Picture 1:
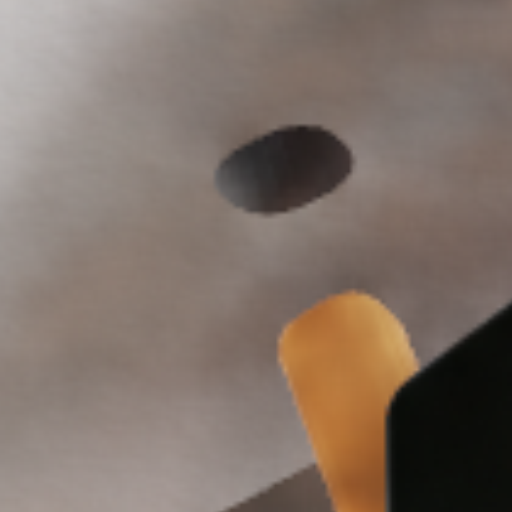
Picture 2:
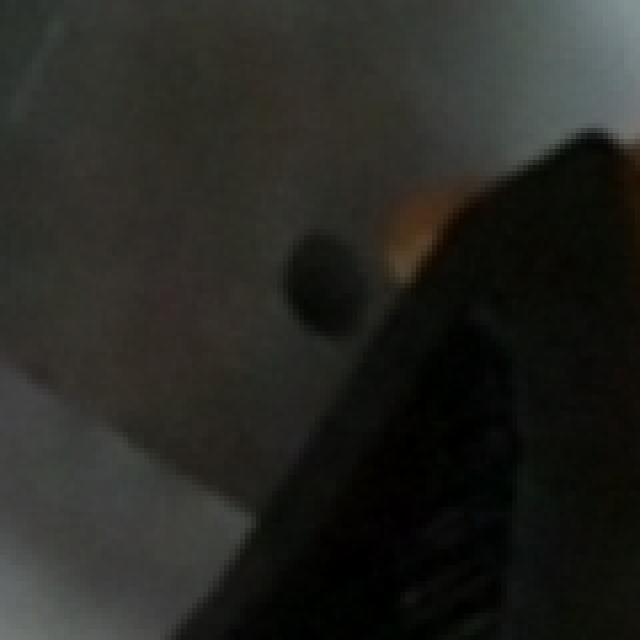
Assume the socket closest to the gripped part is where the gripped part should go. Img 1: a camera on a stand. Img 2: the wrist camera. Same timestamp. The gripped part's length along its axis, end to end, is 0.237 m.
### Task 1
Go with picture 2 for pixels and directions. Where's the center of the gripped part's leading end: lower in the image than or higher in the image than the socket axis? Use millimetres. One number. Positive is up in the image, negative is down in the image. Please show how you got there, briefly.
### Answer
Leading end at (418, 249), socket at (327, 284)
Gap along the axis ≈ 12.0 mm
Pushed straight in, it lands at (325, 288)
Its miss has a component of 2.6 px down in the image
Scale that way ≈ 12.93 px/mm
Offset = 2.6 / 12.93 = 0.2 mm
Answer: -0.2
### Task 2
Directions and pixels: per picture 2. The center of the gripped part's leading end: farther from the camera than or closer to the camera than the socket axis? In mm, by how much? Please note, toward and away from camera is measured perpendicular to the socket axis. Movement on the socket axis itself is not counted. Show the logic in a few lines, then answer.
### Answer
Picture 2: leading end at (418, 249), socket at (327, 284)
Picture 1: leading end at (335, 327), socket at (284, 171)
Let g be the gap along the axis, d the offset away from picture 2's camera, and s the offset downward in picture 2
s ≈ 0.2 mm
In picture 2 it looks 7.3 mm out along the axis: 0.63 g + 0.78 d = 7.3
In picture 1 it looks 9.7 mm out along the axis: 0.81 g - 0.2 d - 0.55 s = 9.7
Solving: g = 12.0 mm, d = -0.4 mm
Answer: closer, 0.4 mm
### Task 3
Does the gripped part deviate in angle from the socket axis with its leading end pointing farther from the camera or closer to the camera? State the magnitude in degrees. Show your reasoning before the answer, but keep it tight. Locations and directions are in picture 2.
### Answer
Leading end at (418, 249)
10 mm back along its center line: (503, 231)
If it were straight, that would be at (501, 215)
The difference has a component of 3.8 px closer to the camera
At about 9.93 px/mm, that's 3.8 / 9.93 = 0.4 mm
Its rear end leans asin(0.4 / 10) = 2° that way, so its leading end points farther from the camera
Answer: farther, 2°
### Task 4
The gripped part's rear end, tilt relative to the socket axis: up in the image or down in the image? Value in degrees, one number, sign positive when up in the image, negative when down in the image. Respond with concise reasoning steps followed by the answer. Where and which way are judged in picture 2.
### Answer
Leading end at (418, 249)
10 mm back along its center line: (503, 231)
If it were straight, that would be at (501, 215)
The difference has a component of 15.4 px down in the image
At about 13.97 px/mm, that's 15.4 / 13.97 = 1.1 mm
Its rear end leans asin(1.1 / 10) = 6° that way, so its leading end points up in the image
Answer: -6
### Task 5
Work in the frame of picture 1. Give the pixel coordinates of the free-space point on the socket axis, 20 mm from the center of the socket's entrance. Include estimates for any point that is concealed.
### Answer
(361, 440)
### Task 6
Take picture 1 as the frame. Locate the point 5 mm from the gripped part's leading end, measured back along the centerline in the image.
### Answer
(359, 389)
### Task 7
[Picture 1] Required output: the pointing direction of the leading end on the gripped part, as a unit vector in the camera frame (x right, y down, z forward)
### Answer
[-0.33, -0.77, 0.55]
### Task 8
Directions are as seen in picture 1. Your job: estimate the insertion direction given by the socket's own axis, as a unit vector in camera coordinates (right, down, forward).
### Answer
[-0.27, -0.83, 0.48]
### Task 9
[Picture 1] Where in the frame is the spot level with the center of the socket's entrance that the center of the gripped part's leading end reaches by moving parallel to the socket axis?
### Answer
(289, 168)
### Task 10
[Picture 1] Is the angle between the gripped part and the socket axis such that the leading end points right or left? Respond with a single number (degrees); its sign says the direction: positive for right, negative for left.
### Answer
-4
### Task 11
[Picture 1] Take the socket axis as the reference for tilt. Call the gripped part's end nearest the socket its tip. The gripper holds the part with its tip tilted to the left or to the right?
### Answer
The tip is tilted to the left.
